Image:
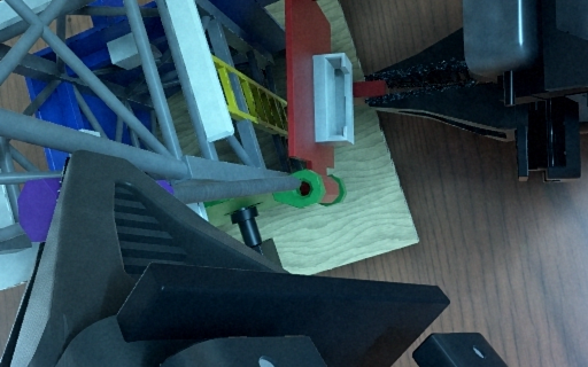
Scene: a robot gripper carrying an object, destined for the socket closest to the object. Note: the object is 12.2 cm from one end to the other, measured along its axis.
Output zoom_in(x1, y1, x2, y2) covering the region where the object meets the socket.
zoom_in(250, 130, 370, 250)
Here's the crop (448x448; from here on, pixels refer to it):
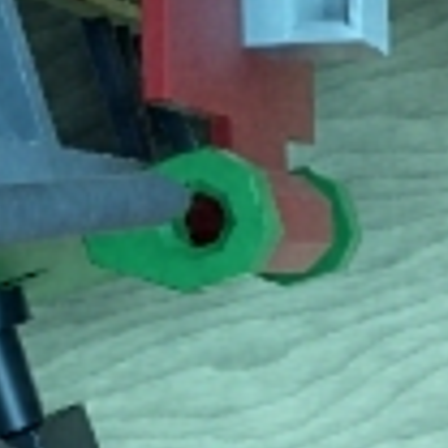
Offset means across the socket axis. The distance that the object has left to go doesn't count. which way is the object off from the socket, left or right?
right
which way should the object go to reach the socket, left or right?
left
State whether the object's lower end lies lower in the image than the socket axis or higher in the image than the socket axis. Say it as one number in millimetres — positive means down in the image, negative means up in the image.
-2
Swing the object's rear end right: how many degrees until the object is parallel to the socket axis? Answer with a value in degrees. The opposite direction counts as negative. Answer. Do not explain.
17
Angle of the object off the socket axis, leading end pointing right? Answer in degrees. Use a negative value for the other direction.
17
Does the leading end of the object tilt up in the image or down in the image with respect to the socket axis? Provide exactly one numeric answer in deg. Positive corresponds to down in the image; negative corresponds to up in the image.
-5
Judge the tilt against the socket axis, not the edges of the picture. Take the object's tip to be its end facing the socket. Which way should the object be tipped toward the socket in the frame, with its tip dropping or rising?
dropping
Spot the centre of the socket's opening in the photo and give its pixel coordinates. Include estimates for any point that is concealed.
[195, 219]
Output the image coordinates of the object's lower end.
[183, 196]
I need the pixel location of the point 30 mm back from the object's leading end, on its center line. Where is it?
[28, 212]
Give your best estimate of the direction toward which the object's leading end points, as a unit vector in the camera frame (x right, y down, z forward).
[0.52, -0.06, 0.85]
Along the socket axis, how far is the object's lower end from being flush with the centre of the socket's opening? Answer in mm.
Can't tell exactly when looking along the axis: probably 0 to 27 mm. A look from the side would settle it.
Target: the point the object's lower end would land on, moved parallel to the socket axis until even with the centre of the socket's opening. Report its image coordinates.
[222, 200]
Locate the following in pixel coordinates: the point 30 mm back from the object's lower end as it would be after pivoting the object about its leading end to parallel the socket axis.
[111, 187]
